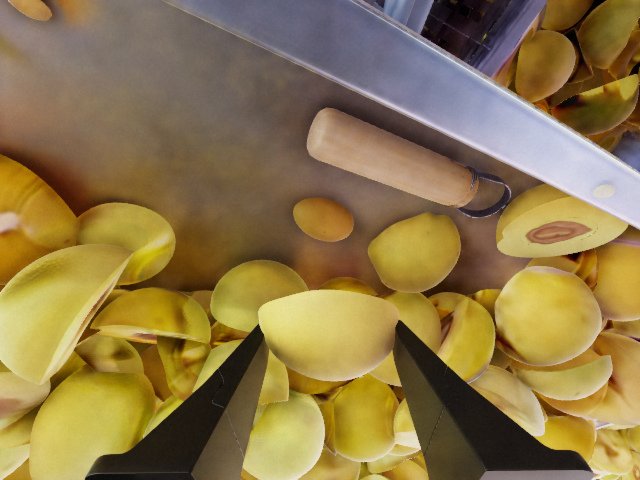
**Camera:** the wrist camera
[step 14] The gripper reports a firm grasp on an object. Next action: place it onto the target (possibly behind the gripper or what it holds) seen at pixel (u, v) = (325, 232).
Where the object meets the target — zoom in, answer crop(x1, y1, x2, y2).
crop(210, 190, 480, 460)
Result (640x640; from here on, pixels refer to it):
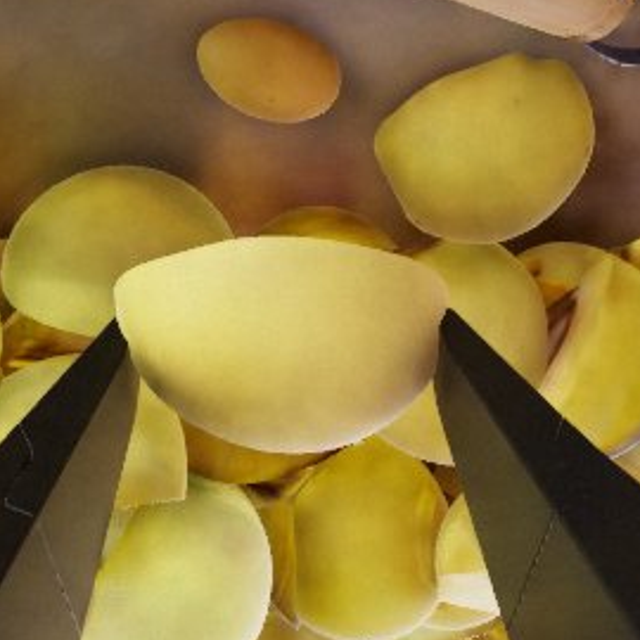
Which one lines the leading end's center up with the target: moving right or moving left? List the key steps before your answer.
Leading end at (285, 297), target at (274, 101)
Gap along the axis ≈ 53.3 mm
Pushed straight on, it lands at (258, 115)
Its miss has a component of 18.7 px left
Scale that way ≈ 3.94 px/mm
Offset = 18.7 / 3.94 = 4.7 mm
Final answer: Right
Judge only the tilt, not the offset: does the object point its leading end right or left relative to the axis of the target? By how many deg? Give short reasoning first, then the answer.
Leading end at (285, 297)
20 mm back along its center line: (290, 398)
If it were straight, that would be at (298, 390)
The difference has a component of 10.0 px left
At about 5.28 px/mm, that's 10.0 / 5.28 = 1.9 mm
Its tail end leans asin(1.9 / 20) = 5° that way, so its leading end points right
Final answer: 5° right
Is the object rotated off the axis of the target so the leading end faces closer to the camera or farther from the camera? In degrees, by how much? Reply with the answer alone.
12° closer
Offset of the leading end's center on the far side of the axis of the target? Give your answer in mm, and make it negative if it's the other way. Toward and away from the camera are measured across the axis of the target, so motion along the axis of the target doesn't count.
4.0
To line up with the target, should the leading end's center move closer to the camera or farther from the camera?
Closer
